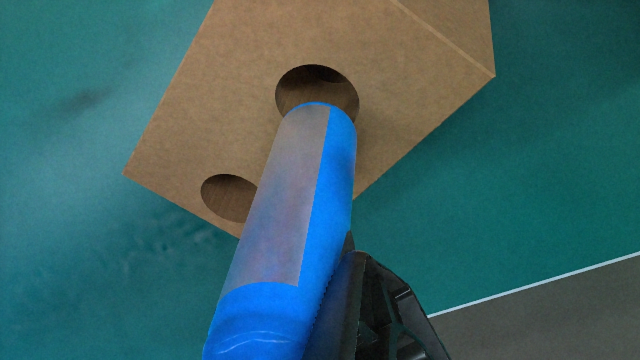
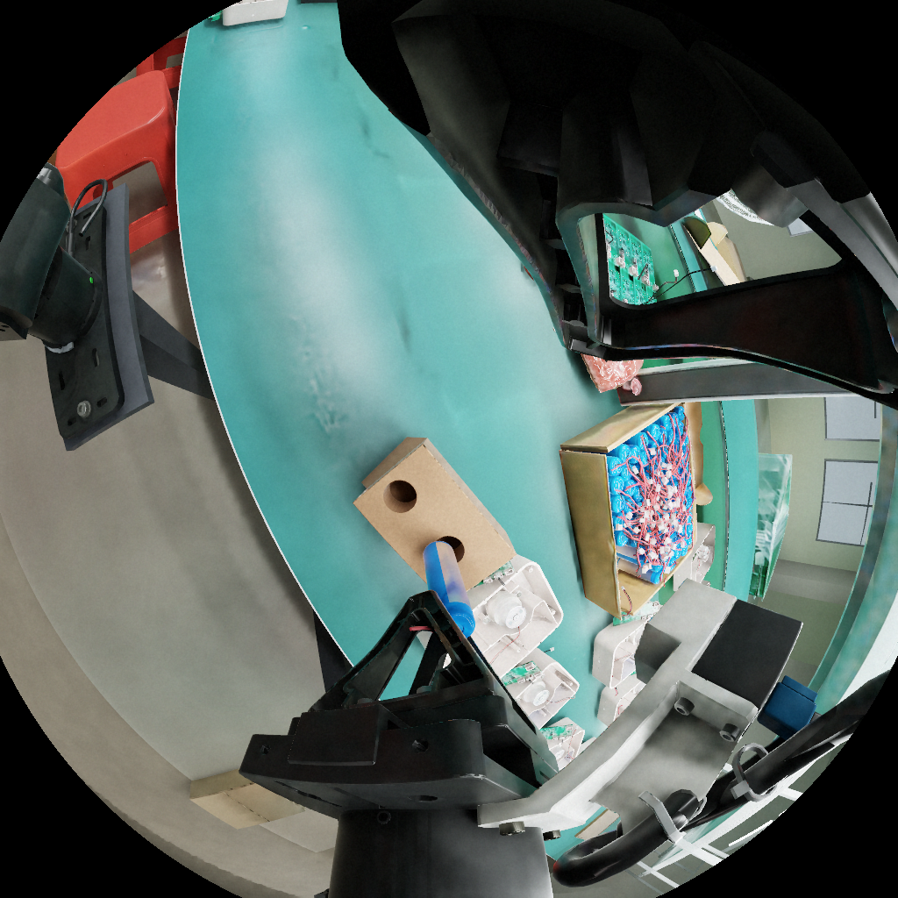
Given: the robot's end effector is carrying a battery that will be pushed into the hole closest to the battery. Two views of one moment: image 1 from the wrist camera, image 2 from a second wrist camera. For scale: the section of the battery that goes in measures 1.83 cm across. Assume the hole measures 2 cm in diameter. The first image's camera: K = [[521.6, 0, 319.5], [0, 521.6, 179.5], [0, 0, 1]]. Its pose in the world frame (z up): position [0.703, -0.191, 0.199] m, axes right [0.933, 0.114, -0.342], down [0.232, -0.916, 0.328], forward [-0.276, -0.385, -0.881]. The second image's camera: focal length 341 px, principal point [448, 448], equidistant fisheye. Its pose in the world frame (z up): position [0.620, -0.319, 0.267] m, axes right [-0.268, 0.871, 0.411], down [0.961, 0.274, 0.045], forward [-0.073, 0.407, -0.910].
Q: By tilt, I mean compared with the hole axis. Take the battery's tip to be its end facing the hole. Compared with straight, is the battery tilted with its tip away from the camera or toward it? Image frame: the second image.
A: It's tilted with its tip toward the camera.

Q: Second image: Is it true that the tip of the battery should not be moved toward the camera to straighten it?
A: Yes

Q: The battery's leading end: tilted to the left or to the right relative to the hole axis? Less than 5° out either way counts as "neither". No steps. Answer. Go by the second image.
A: left

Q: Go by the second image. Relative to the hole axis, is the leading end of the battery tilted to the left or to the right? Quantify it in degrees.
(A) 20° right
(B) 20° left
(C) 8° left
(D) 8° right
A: C

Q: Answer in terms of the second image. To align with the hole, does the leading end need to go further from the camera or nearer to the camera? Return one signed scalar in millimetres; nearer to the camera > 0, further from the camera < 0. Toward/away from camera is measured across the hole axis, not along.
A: -0.4

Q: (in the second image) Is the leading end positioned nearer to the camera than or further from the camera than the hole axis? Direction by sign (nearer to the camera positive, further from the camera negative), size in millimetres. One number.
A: 0.4

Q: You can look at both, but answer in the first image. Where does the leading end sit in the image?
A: [318, 135]

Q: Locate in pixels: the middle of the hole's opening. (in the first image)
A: [316, 102]

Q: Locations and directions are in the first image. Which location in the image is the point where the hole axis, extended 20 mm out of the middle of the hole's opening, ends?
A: [298, 158]

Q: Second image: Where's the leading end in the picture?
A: [438, 553]

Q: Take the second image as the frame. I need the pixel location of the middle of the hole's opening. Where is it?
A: [448, 551]

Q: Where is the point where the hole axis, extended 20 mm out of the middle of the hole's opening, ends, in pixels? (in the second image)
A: [448, 565]

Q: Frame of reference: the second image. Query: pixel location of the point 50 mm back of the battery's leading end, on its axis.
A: [450, 607]

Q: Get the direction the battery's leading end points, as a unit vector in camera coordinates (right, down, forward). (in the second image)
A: [-0.14, -0.24, 0.96]

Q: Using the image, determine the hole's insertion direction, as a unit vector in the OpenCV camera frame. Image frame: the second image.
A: [0.00, -0.11, 0.99]

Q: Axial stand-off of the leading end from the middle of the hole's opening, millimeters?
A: 4.9 mm

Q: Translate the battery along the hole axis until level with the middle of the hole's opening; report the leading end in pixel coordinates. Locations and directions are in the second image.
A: [438, 550]

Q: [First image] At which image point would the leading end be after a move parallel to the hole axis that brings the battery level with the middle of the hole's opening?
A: [321, 123]

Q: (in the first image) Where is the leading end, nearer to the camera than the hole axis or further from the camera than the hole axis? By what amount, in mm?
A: further, 5.4 mm

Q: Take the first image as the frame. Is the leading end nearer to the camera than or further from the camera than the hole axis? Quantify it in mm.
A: further, 5.4 mm
